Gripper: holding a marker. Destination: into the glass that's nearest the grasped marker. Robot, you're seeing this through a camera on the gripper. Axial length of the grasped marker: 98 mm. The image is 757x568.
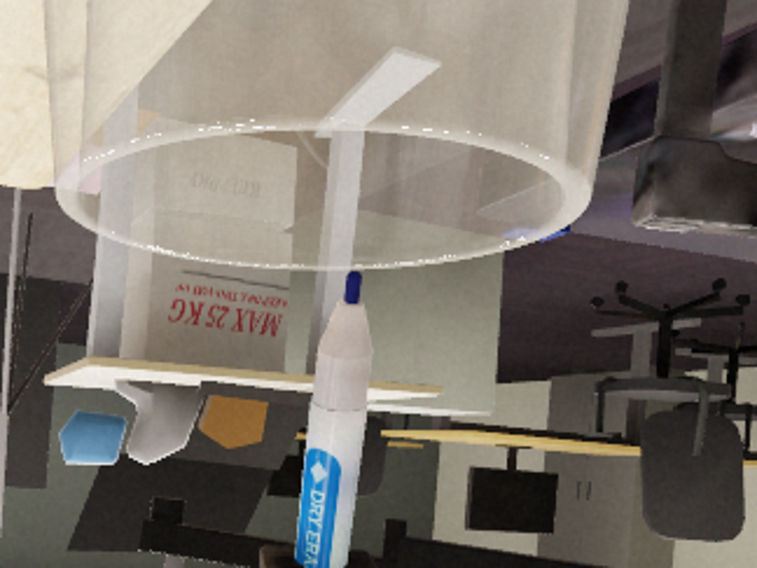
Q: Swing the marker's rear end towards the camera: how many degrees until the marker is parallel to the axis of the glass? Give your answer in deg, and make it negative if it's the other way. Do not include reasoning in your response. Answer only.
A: +26
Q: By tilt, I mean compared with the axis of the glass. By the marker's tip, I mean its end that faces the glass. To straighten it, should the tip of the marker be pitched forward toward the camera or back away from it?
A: The tip should be pitched back away from the camera.
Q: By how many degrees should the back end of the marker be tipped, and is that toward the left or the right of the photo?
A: 3°, toward the right.
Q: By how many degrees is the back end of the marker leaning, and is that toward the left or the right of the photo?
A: 3°, toward the left.
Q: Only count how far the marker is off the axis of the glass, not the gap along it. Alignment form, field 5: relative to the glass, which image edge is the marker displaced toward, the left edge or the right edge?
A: Right edge
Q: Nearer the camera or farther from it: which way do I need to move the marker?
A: Nearer the camera.
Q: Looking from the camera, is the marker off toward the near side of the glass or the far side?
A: Far side
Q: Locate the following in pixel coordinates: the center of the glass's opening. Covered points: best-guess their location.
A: (309, 217)
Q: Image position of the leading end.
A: (354, 270)
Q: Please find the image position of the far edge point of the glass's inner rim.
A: (311, 267)
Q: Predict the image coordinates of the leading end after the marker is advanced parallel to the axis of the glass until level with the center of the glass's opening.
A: (357, 223)
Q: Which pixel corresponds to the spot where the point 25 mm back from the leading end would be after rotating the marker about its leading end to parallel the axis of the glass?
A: (345, 430)
